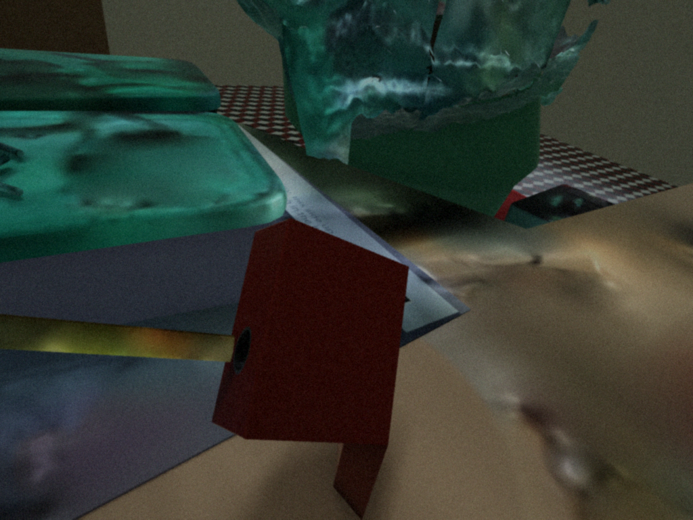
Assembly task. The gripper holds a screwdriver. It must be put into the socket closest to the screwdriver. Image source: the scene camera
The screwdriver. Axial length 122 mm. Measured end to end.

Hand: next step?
Tilt the screwdriver's rear end 4.9° up in the image and 3.2° towards the camera, pivoting on its leading end. Then push it straight in.
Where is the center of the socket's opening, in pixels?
[242, 350]
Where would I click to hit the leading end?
[233, 348]
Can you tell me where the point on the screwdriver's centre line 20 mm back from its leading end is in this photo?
[146, 341]
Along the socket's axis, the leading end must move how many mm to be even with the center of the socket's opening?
2.1 mm
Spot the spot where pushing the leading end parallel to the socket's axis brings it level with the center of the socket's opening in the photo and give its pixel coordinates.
[241, 350]
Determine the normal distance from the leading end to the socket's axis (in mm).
0.5
